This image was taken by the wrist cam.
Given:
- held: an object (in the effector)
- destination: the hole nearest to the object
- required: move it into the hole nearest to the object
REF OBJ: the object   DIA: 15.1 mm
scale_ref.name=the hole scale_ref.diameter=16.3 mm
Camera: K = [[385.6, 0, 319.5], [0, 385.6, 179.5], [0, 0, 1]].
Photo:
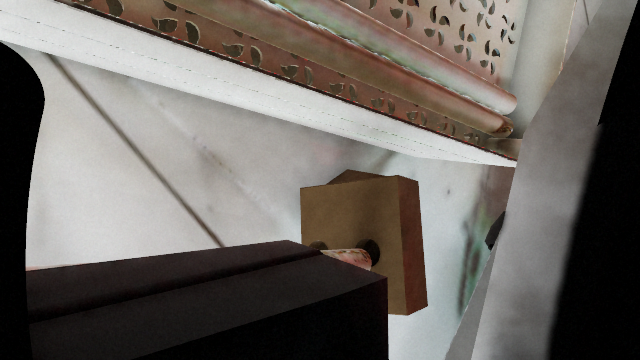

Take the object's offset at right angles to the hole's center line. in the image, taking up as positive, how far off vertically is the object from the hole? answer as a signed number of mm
-4.7 mm

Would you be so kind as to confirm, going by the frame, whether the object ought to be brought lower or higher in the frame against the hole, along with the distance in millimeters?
Higher, 4.7 mm

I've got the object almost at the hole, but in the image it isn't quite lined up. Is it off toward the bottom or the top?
bottom

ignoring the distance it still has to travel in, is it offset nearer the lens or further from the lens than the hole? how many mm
further from the lens, 1.5 mm
